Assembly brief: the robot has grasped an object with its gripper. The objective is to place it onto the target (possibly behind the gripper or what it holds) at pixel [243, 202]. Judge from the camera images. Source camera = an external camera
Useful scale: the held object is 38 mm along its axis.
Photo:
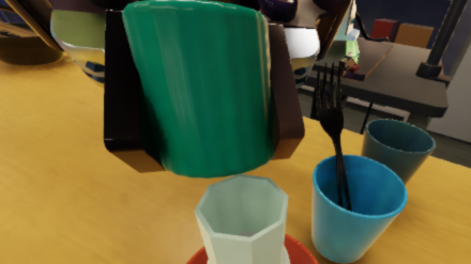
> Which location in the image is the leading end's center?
(223, 156)

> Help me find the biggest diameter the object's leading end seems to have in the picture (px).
114 px

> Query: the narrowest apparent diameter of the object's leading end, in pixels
38 px

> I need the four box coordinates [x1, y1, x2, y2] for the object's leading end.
[162, 140, 276, 181]

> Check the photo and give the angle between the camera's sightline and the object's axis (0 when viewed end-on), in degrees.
70°

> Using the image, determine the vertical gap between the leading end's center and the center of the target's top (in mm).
9.5 mm

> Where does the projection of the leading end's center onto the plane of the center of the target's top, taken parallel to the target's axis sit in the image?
(226, 178)

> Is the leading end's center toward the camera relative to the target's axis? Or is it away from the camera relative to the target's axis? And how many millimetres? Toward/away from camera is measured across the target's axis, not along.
away, 12.5 mm

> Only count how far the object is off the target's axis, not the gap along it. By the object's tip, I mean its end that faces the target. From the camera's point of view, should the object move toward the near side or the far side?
Toward the near side.

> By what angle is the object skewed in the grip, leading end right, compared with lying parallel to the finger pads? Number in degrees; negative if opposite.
2

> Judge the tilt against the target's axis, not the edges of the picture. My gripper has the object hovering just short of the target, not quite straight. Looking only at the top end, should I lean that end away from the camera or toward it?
Toward the camera.

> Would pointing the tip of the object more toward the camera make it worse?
Yes

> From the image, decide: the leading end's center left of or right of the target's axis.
left

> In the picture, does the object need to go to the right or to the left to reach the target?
It needs to go to the right.

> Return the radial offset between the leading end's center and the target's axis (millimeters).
13.5 mm
